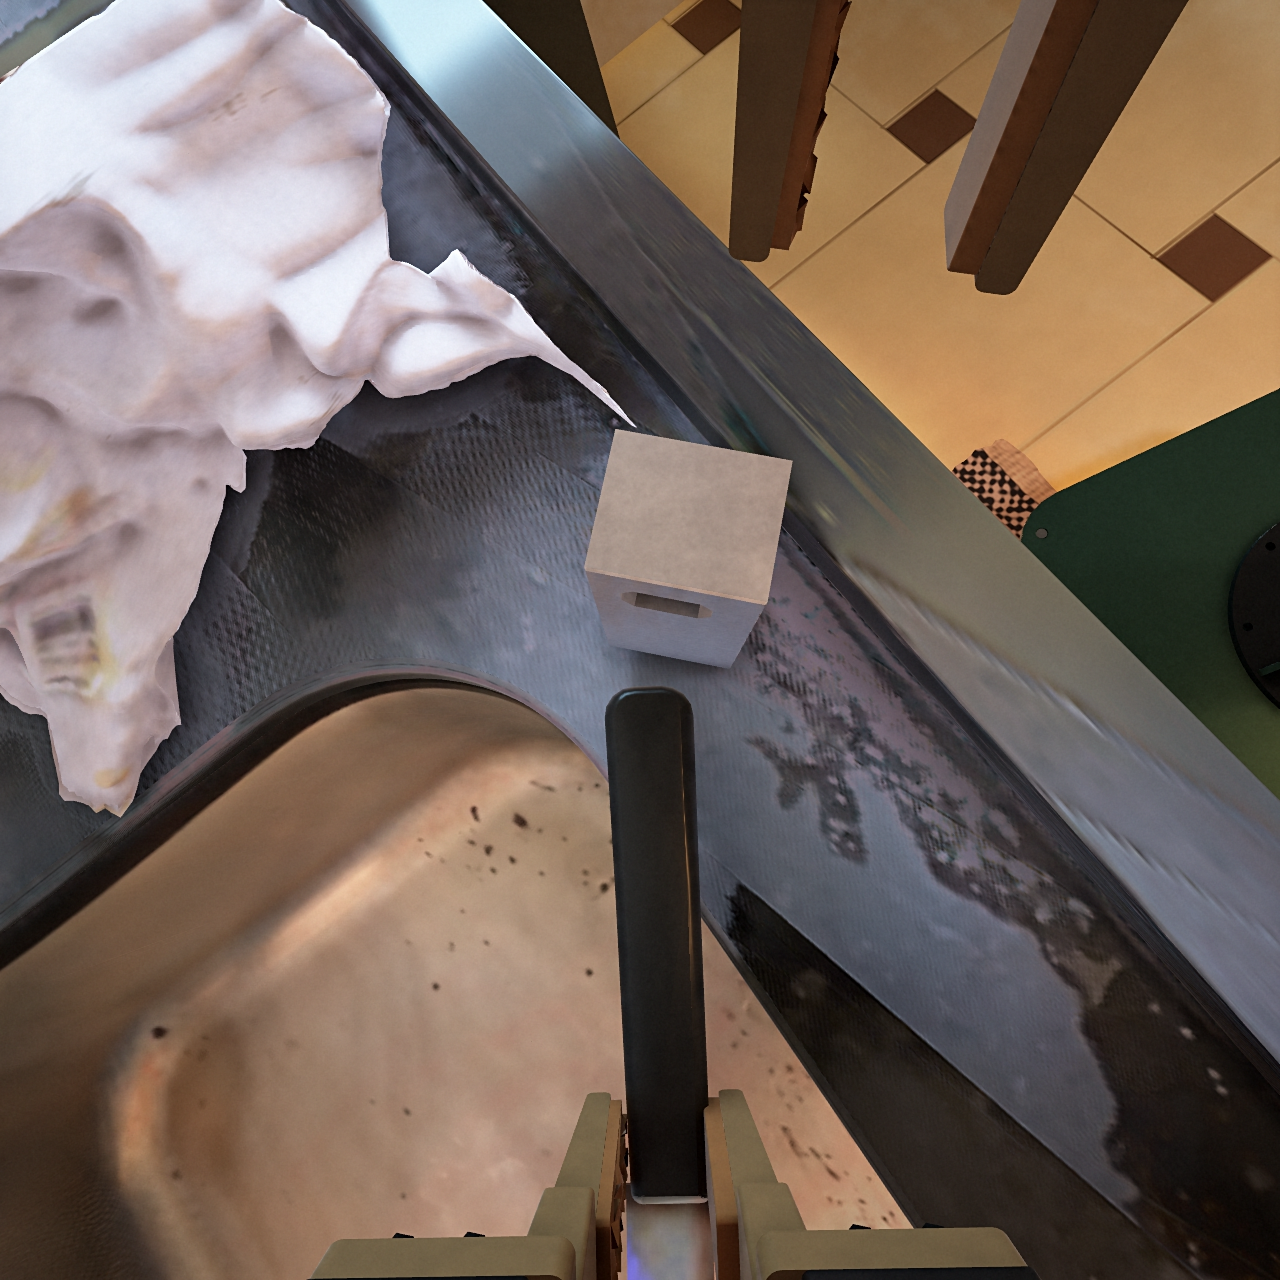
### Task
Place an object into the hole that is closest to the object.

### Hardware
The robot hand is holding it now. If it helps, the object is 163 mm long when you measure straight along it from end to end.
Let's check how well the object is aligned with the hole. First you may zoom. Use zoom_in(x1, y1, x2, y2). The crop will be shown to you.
zoom_in(400, 450, 950, 1000)
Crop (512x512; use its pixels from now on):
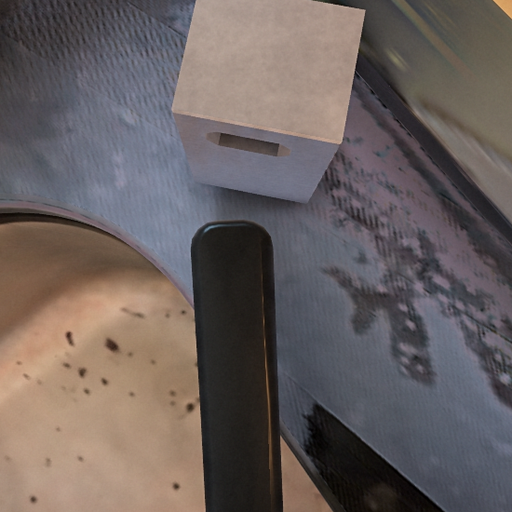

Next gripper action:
Tilt the object's rear end 14 deg left and 4 deg to the far side, pivoting on its leading end. Then push it straight in.
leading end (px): (229, 221)
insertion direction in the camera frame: [0.20, -0.96, 0.19]
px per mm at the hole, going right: 4.5
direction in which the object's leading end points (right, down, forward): [-0.04, -0.97, 0.26]
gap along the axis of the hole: 17.7 mm
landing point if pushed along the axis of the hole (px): (245, 144)
